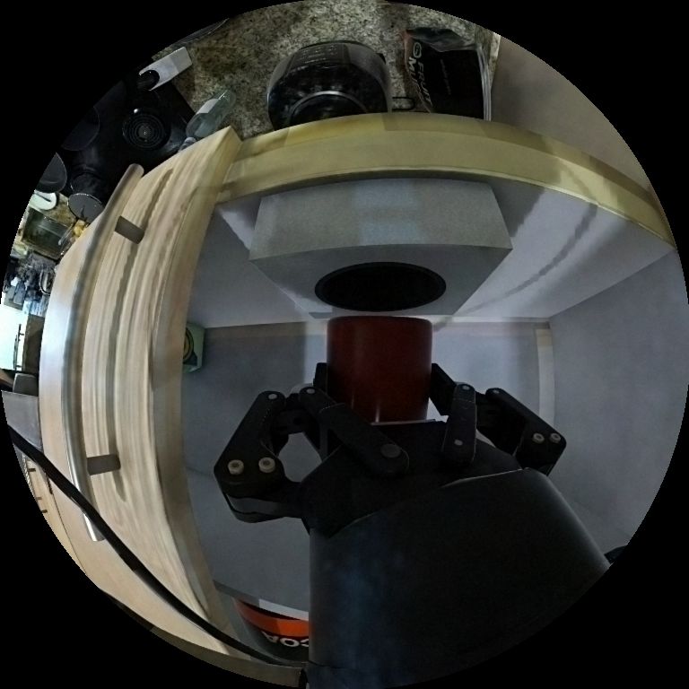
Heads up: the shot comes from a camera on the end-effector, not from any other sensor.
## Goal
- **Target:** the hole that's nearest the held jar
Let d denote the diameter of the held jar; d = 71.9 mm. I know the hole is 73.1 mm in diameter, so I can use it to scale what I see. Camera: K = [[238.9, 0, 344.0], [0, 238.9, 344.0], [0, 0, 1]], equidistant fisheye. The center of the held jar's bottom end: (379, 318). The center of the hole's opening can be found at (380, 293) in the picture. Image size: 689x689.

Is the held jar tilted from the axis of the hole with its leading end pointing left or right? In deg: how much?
right, 3°
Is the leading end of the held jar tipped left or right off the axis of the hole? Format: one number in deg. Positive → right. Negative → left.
3
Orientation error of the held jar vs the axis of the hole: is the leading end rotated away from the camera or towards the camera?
towards
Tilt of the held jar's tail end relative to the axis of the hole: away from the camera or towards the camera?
away
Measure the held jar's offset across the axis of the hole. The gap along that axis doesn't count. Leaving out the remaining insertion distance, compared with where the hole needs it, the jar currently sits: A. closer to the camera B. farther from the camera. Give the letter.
B
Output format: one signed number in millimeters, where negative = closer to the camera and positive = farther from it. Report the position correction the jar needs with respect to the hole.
-17.3
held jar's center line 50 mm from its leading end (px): (377, 390)
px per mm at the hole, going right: 1.6
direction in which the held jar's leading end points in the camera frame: [0.02, -1.00, -0.06]
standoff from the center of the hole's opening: 11.7 mm
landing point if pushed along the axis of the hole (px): (379, 302)
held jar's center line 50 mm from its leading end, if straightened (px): (381, 393)
